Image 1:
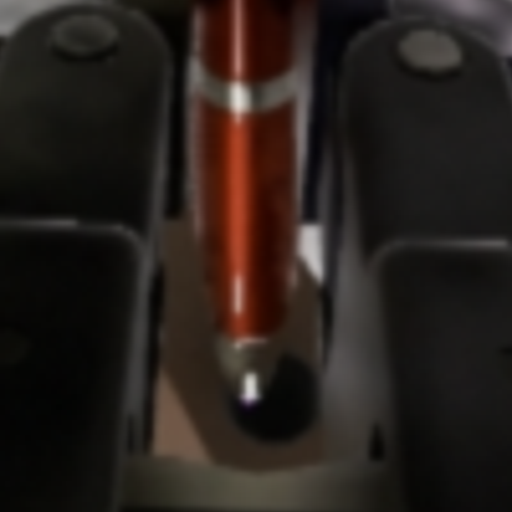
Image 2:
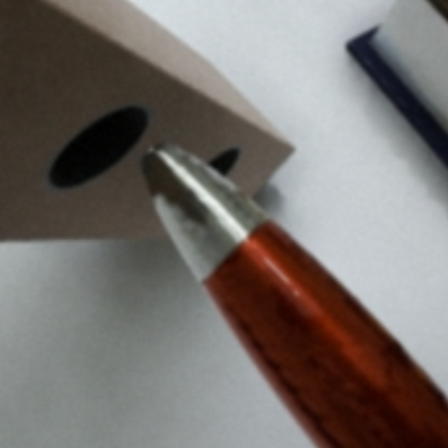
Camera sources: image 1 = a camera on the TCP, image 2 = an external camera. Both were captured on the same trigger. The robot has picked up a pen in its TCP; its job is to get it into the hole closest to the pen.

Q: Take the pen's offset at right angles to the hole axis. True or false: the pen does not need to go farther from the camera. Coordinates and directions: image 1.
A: False
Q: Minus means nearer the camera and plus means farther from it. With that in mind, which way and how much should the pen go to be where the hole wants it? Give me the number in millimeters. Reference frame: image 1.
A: +2.1 mm
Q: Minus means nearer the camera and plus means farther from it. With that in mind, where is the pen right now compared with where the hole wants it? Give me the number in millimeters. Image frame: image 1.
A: -2.1 mm
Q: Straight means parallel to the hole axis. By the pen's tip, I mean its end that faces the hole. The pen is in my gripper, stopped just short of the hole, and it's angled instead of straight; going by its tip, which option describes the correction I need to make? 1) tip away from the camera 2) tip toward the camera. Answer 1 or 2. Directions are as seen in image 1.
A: 1
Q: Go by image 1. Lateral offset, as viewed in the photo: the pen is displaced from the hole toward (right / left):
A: Left
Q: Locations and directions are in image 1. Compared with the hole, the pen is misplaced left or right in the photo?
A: Left
